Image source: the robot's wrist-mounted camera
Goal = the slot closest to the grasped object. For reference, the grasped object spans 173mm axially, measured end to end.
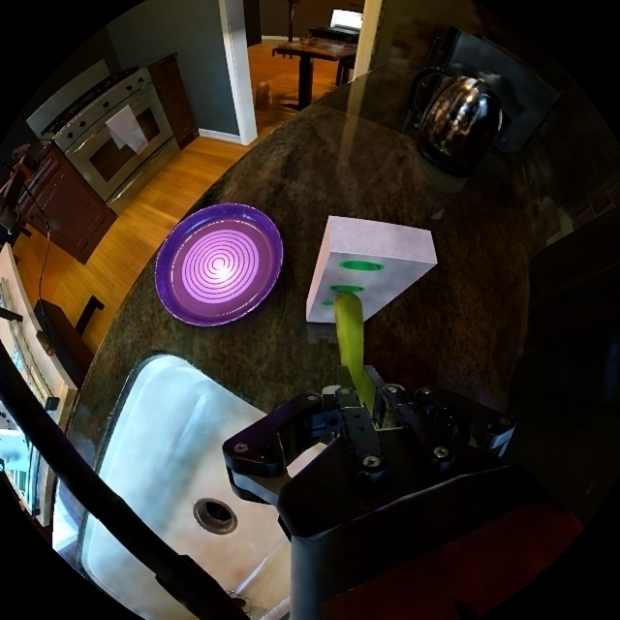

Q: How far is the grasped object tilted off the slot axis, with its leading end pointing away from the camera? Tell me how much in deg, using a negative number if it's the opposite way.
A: 6.1
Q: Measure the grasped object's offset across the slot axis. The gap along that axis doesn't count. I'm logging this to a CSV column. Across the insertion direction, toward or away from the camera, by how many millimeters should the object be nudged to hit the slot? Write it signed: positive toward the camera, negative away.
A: 6.7
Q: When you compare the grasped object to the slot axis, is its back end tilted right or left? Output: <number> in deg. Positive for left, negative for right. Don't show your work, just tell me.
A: -2.8
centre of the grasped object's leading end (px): (347, 292)
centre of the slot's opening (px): (347, 288)
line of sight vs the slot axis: 68.8 deg
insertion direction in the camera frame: [0.02, -0.96, 0.28]
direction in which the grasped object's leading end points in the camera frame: [-0.01, -0.92, 0.39]
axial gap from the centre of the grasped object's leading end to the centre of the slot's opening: 1.1 mm
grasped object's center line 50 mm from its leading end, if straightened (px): (348, 355)
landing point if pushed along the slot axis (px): (347, 291)
